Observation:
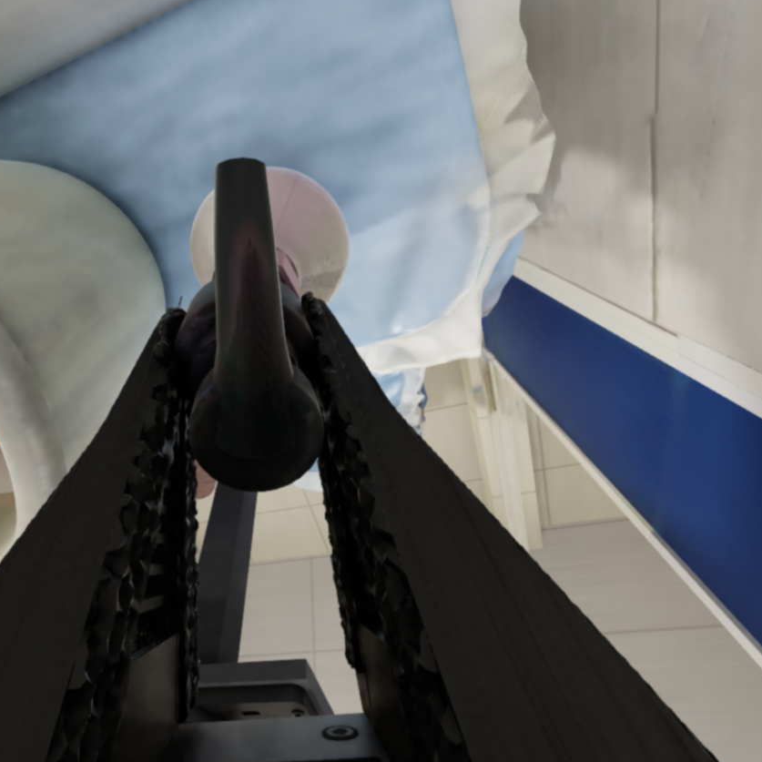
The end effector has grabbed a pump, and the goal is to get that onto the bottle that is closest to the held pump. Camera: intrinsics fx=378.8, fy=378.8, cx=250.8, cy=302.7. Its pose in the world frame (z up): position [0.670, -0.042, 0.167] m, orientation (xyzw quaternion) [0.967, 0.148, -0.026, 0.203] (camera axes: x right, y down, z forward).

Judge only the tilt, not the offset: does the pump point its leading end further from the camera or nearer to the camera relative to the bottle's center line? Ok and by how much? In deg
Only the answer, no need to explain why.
6° further
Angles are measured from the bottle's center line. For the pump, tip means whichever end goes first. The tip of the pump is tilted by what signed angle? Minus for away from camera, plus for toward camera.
-6°
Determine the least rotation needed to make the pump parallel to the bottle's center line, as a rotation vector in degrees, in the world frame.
[6, -5, 0]
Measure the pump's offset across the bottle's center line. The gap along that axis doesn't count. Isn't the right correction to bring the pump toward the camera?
Yes
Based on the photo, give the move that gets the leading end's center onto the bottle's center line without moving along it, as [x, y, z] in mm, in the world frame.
[-1.0, 3.6, 0.0]
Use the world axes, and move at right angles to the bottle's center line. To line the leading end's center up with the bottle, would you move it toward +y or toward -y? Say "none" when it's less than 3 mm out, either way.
+y
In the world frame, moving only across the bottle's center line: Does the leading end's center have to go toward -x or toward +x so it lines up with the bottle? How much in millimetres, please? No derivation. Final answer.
1.0 mm -x
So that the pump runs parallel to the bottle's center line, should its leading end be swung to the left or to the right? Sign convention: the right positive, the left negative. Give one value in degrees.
5
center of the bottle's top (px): x=251, y=300
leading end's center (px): x=246, y=332
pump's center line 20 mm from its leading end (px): x=245, y=371
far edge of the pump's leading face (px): x=231, y=386
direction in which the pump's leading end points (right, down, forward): [-0.01, -0.31, 0.95]
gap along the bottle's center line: 11.1 mm
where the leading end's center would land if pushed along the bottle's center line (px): x=251, y=313
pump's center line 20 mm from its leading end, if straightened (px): x=233, y=378
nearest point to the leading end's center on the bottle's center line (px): x=246, y=318
